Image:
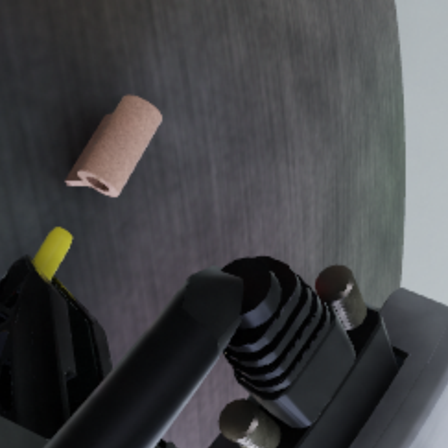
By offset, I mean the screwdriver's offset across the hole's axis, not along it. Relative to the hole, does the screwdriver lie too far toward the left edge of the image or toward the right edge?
It lies too far toward the left edge.
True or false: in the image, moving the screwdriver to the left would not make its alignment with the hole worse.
False
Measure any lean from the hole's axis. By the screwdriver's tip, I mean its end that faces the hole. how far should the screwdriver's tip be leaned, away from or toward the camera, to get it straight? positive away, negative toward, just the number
-10°
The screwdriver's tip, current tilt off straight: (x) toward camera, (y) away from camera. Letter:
y
